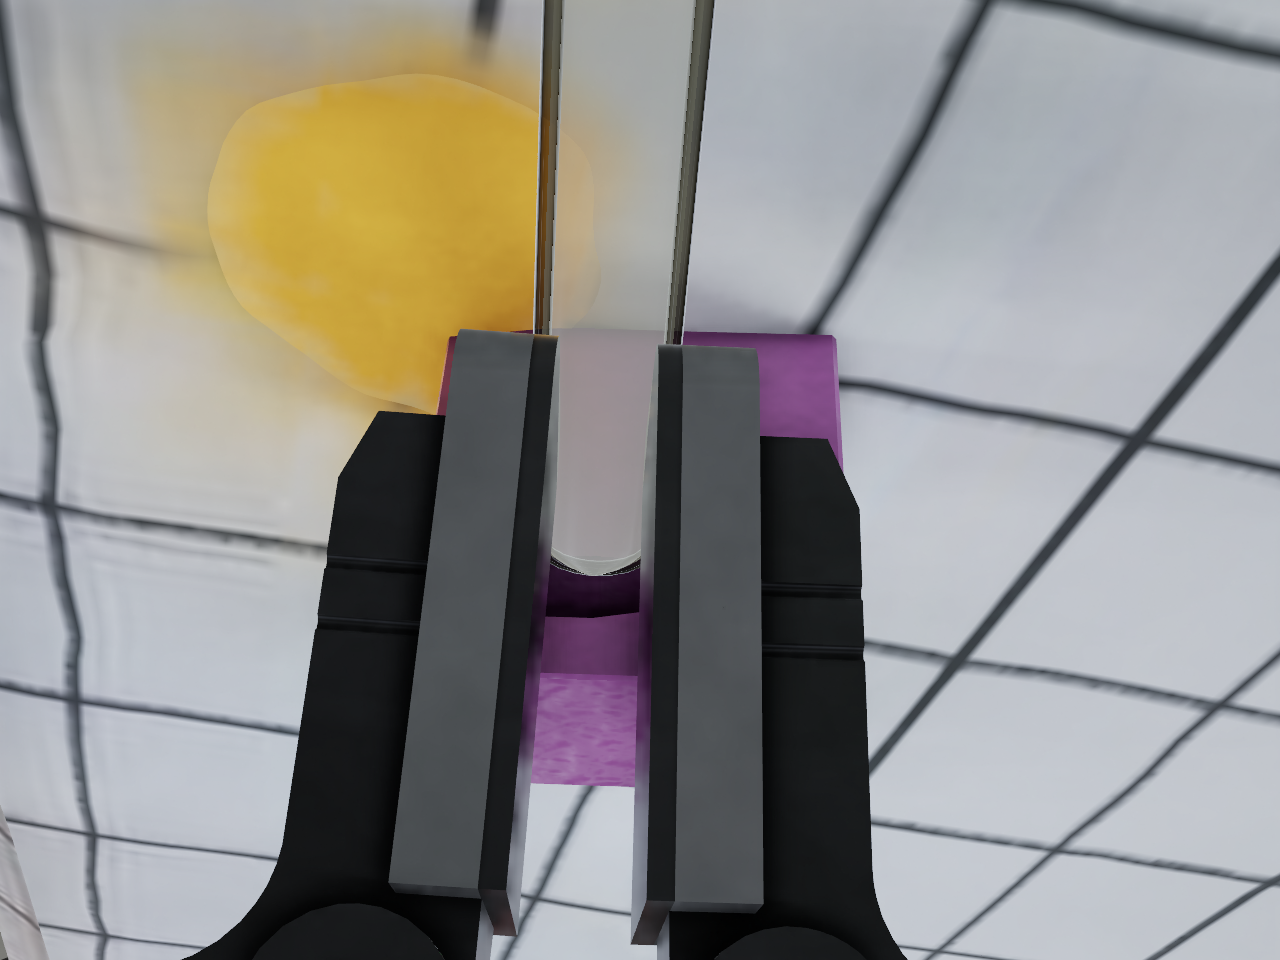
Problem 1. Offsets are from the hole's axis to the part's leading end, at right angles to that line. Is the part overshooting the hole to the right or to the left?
right

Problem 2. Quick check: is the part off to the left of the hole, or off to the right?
It's off to the right.

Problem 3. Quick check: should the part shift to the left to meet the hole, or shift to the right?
It should shift to the left.

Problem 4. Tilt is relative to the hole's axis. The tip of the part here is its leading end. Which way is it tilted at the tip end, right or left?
left

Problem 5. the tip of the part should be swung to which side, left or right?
right
